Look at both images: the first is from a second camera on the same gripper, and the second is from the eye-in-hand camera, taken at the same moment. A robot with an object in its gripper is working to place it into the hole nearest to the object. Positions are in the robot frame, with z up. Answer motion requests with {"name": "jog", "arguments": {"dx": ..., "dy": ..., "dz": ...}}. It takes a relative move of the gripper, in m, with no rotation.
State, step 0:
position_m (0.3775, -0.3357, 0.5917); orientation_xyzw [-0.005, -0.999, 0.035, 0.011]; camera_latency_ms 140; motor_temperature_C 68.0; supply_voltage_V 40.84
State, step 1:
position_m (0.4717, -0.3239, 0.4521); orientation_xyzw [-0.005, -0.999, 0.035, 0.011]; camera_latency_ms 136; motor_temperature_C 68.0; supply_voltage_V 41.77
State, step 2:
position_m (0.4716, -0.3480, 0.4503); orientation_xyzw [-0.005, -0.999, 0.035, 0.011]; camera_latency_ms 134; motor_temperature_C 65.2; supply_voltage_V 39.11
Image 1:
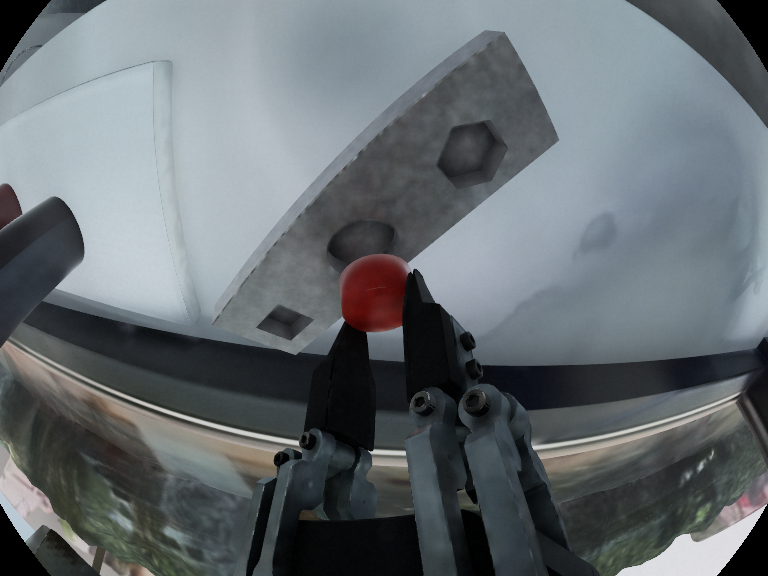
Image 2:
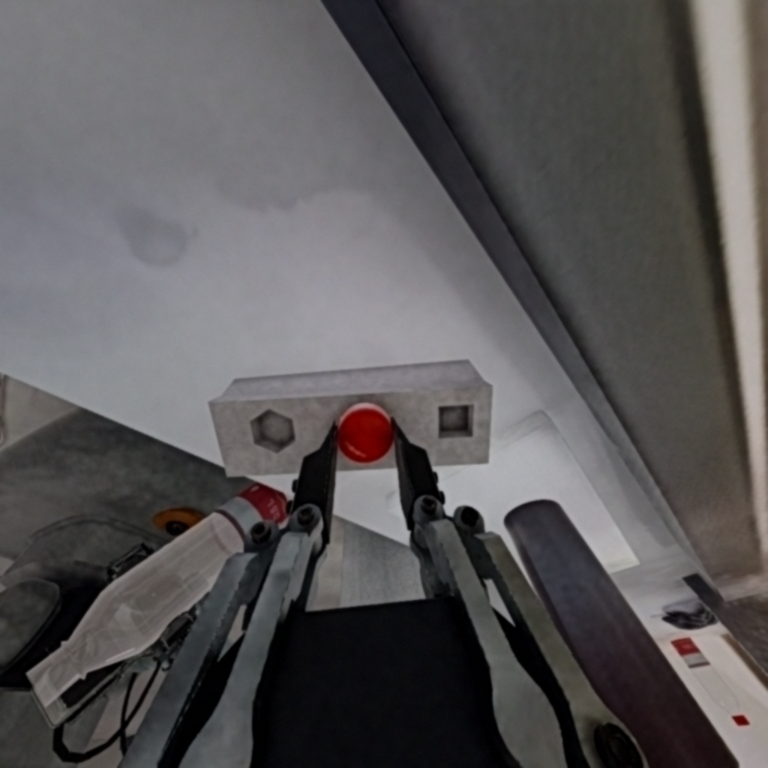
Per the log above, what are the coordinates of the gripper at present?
(0.4716, -0.3480, 0.4503)
